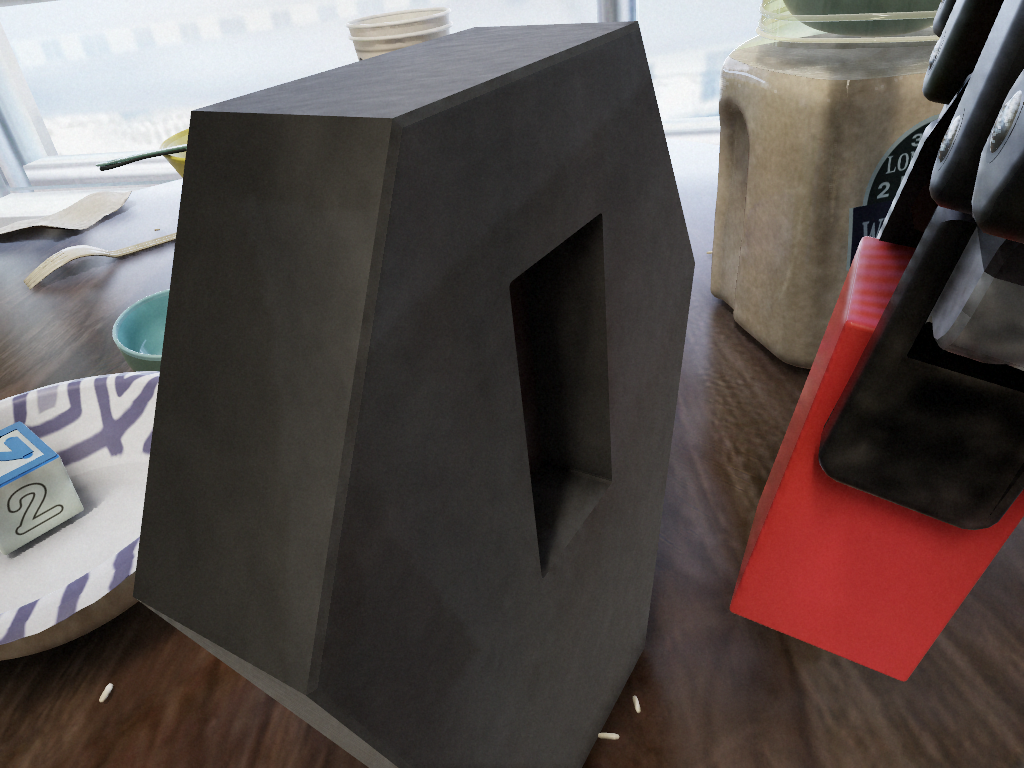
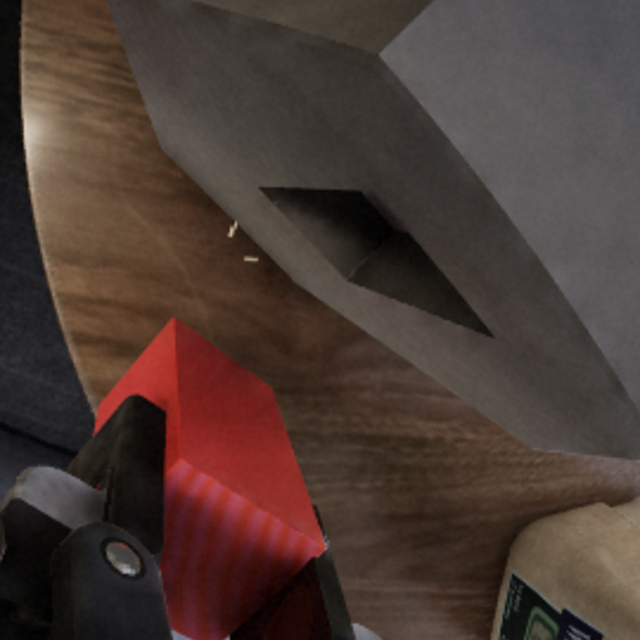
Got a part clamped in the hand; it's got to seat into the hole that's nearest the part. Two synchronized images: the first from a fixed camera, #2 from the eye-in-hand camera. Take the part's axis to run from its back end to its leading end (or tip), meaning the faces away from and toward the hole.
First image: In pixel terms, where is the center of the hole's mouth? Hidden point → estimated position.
(570, 403)

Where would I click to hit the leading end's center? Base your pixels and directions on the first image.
(791, 434)

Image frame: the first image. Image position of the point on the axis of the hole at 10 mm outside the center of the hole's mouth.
(621, 415)

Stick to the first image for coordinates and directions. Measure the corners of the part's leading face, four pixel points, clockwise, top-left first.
(863, 232), (845, 321), (726, 613), (757, 503)

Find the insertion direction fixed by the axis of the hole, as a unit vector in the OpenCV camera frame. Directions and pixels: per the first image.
[-0.85, -0.20, 0.48]

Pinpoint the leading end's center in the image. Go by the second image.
(238, 413)

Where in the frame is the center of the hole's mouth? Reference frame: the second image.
(357, 248)

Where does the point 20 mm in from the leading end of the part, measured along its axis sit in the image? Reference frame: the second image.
(172, 484)

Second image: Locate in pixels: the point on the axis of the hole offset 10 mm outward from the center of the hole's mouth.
(321, 287)

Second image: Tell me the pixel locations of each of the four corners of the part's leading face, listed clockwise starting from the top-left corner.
(174, 314), (272, 387), (329, 550), (181, 457)

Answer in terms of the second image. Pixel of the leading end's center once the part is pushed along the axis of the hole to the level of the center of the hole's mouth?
(375, 267)

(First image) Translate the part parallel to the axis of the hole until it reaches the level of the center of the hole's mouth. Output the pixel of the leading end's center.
(583, 386)

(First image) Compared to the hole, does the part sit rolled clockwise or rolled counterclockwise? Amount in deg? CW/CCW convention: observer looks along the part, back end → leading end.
0°

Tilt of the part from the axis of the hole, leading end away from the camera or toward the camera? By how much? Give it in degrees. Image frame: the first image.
toward, 11°

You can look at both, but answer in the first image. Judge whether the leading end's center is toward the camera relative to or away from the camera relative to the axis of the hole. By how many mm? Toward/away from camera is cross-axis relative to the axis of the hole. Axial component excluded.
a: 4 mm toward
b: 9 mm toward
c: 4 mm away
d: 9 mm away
c

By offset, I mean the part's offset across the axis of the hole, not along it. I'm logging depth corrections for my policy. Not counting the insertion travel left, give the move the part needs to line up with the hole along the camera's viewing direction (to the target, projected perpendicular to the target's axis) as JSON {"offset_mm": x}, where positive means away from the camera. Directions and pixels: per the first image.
{"offset_mm": -4}

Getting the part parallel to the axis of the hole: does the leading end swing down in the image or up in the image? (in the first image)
down

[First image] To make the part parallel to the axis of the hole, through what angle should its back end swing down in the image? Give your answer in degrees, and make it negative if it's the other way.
-5

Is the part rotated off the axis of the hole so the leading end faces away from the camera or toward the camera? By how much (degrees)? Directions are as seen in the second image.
toward, 12°

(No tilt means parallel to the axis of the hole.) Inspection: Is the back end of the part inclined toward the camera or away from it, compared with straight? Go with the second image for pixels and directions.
The back end is inclined 12° away from the camera.

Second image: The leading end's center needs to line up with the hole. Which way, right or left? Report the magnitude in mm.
left, 5 mm

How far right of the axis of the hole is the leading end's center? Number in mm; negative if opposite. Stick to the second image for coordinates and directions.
5
